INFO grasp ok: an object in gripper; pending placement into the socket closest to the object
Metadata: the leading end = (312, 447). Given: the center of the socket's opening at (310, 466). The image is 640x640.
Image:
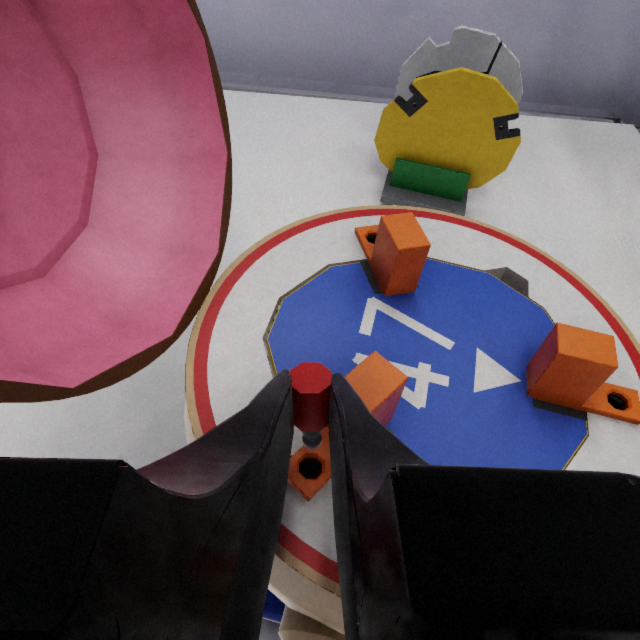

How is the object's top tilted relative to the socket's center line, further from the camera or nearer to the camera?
Further

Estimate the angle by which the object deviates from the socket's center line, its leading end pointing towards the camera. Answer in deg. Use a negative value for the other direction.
11

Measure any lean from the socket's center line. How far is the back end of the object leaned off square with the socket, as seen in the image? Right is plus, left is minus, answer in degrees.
-7°

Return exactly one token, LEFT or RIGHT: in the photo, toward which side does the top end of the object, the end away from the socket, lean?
LEFT

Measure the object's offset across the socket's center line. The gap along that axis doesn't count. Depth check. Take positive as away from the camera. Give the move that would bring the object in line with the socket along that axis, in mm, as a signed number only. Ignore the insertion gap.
-2.2

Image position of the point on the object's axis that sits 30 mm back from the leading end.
(310, 380)

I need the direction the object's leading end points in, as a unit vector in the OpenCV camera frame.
[0.01, 0.77, 0.64]

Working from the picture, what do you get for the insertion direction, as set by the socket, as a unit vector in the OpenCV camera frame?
[-0.09, 0.63, 0.78]

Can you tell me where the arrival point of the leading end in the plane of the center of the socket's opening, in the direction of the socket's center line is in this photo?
(310, 459)
